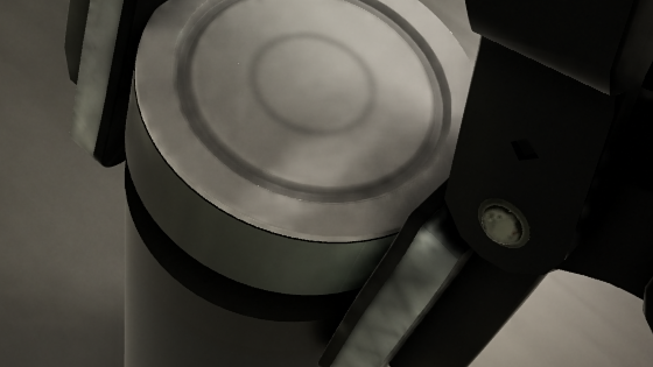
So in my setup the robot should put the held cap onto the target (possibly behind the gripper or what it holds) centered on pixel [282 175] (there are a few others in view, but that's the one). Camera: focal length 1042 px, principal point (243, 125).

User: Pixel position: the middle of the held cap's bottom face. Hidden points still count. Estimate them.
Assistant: (289, 145)

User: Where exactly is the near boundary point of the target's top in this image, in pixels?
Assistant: (247, 318)

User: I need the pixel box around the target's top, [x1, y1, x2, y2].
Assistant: [126, 52, 435, 320]

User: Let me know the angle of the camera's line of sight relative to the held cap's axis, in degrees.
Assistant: 37

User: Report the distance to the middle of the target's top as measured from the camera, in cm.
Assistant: 13.3 cm

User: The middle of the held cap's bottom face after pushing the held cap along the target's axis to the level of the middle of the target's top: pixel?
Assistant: (282, 174)

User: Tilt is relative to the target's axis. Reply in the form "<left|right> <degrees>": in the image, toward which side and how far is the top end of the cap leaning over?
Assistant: right 4

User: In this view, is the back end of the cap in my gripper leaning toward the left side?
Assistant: No

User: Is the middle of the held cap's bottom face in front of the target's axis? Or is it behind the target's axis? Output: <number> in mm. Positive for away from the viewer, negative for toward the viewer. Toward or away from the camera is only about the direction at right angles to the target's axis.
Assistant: 0

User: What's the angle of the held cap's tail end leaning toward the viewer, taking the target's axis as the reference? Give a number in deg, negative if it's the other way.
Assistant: -3

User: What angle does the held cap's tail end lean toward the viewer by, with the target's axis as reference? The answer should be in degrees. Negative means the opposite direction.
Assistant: -3
